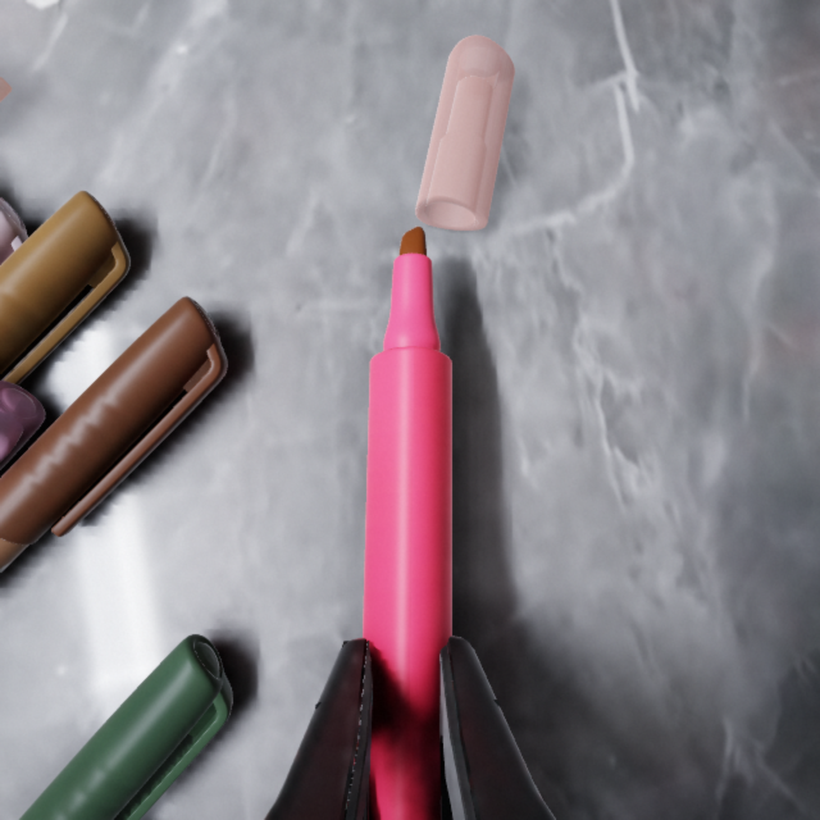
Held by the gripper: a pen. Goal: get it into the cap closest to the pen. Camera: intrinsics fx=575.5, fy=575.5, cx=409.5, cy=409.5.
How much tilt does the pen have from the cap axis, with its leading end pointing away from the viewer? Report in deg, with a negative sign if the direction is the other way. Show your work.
If it were straight, the pen would be seen about 67° from end-on
It's seen about 62° from end-on
Its rear end leans 67 - 62 = 5° toward the viewer, so its leading end points away from the viewer
So: 5

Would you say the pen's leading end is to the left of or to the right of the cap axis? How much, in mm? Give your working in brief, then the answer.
Leading end at (415, 226), cap at (449, 215)
Gap along the axis ≈ 7.6 mm
Pushed straight in, it lands at (423, 189)
Its miss has a component of 31.0 px to the left
Scale that way ≈ 4.94 px/mm
Offset = 31.0 / 4.94 = 6.3 mm
So: left, 6.3 mm

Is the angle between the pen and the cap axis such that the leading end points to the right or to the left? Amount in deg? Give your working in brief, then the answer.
Leading end at (415, 226)
50 mm back along its center line: (412, 486)
If it were straight, that would be at (362, 481)
The difference has a component of 49.2 px to the right
At about 5.51 px/mm, that's 49.2 / 5.51 = 8.9 mm
Its rear end leans asin(8.9 / 50) = 10° that way, so its leading end points to the left
So: left, 10°

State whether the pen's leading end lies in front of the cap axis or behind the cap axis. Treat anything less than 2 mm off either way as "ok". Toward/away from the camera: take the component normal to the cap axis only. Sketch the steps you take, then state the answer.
Leading end at (415, 226), cap at (449, 215)
Gap along the axis ≈ 7.6 mm
Pushed straight in, it lands at (423, 189)
Its miss has a component of 20.5 px toward the viewer
Scale that way ≈ 2.25 px/mm
Offset = 20.5 / 2.25 = 9.1 mm
So: in front

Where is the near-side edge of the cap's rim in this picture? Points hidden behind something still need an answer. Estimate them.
(452, 204)

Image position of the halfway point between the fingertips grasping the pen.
(406, 669)

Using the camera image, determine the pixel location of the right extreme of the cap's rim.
(474, 221)
